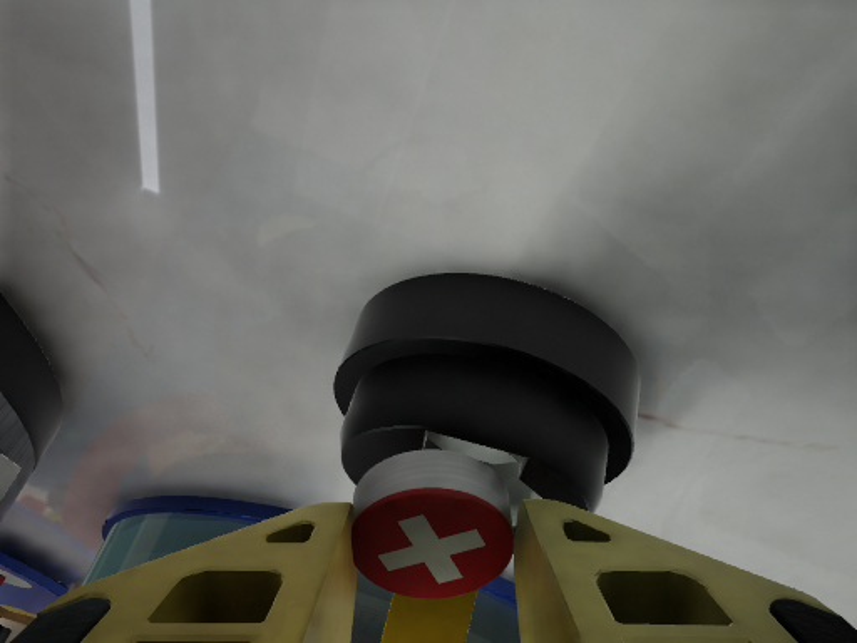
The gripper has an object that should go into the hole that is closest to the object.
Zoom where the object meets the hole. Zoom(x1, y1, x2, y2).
zoom(190, 160, 630, 600)
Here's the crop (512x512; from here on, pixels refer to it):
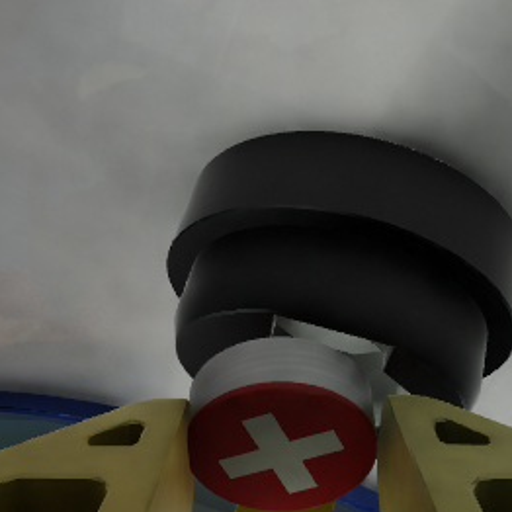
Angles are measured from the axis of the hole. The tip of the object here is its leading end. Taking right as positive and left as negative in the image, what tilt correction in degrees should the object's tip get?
12°
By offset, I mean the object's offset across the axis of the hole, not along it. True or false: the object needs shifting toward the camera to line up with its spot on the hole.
False
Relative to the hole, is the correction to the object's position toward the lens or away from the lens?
Away from the lens
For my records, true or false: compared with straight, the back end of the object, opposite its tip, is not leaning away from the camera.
True
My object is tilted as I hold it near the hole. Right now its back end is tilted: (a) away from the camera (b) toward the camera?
b
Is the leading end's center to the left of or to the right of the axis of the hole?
left
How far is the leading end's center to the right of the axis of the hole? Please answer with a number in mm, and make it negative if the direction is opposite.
-4.0
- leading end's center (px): x=280, y=399
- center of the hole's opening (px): x=317, y=382
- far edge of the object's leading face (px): x=273, y=457
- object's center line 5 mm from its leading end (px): x=280, y=433
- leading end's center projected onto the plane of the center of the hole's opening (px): x=296, y=339
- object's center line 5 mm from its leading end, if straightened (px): x=269, y=439
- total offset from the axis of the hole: 12.3 mm
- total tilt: 24°
